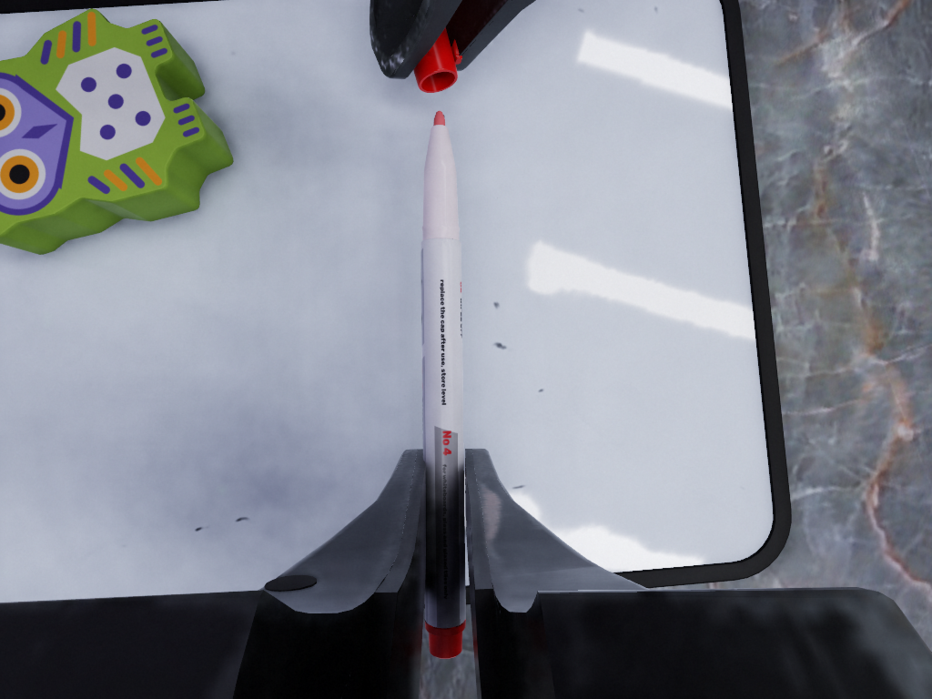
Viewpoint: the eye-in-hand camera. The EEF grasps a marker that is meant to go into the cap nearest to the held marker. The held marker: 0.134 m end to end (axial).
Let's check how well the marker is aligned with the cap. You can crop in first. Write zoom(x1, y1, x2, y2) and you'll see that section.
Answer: zoom(390, 50, 580, 240)
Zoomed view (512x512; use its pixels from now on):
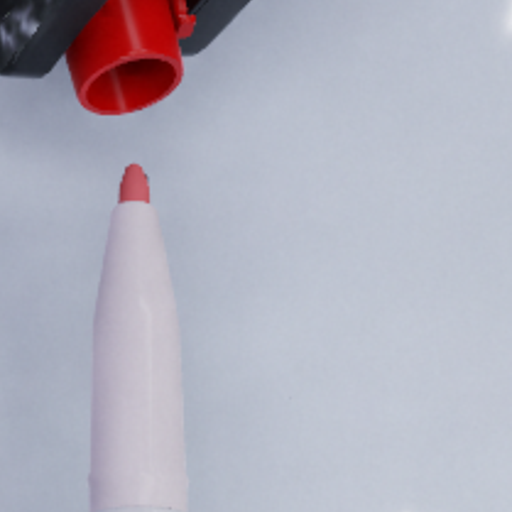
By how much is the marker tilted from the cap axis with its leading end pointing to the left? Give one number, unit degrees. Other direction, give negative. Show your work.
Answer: Leading end at (134, 164)
20 mm back along its center line: (137, 380)
If it were straight, that would be at (190, 372)
The difference has a component of 53.9 px to the left
At about 10.84 px/mm, that's 53.9 / 10.84 = 5.0 mm
Its rear end leans asin(5.0 / 20) = 14° that way, so its leading end points to the right
=> -14
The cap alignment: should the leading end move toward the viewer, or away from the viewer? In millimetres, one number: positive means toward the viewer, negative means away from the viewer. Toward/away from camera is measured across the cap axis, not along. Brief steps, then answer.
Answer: Leading end at (134, 164), cap at (131, 85)
Gap along the axis ≈ 8.6 mm
Pushed straight in, it lands at (110, 75)
Its miss has a component of 15.5 px toward the viewer
Scale that way ≈ 5.42 px/mm
Offset = 15.5 / 5.42 = 2.9 mm
=> -2.9
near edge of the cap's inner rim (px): (125, 62)
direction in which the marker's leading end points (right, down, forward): [-0.01, -1.00, 0.01]
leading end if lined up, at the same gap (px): (155, 172)
